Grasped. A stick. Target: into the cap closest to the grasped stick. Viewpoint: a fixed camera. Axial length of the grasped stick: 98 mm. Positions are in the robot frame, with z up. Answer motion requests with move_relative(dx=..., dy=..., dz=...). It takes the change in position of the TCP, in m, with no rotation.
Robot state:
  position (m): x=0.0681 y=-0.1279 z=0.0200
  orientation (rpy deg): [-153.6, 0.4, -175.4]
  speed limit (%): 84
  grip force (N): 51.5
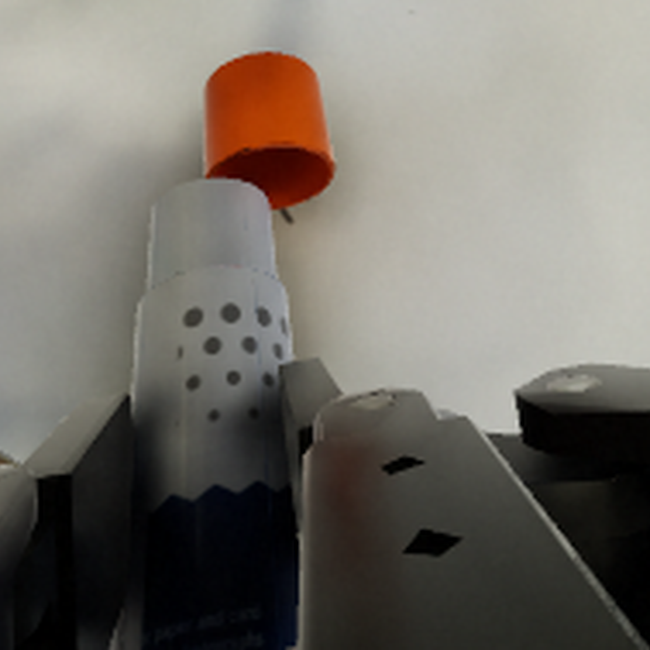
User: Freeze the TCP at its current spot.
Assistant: move_relative(dx=0.0000, dy=0.0000, dz=0.0000)
